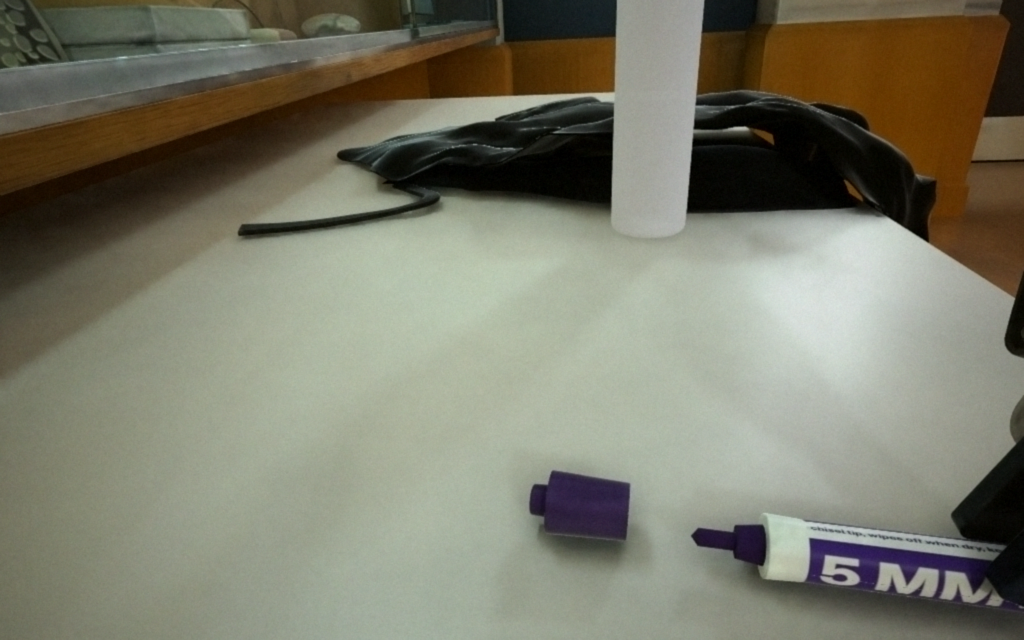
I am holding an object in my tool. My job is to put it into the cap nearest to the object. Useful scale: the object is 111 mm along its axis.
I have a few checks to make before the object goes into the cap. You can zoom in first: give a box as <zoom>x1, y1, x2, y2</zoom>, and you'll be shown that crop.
<zoom>600, 390, 850, 640</zoom>
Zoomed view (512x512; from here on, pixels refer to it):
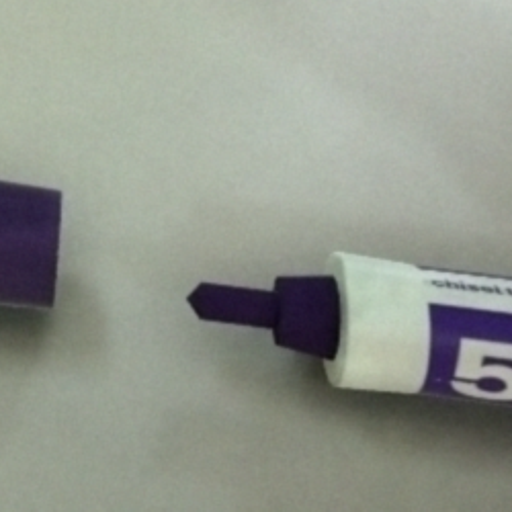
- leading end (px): [185, 298]
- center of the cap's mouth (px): [59, 249]
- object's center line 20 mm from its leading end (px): [339, 318]
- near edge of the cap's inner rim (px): [58, 248]
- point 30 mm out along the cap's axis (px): [277, 278]
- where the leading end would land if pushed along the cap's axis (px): [56, 281]
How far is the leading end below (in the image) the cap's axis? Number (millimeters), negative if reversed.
+4
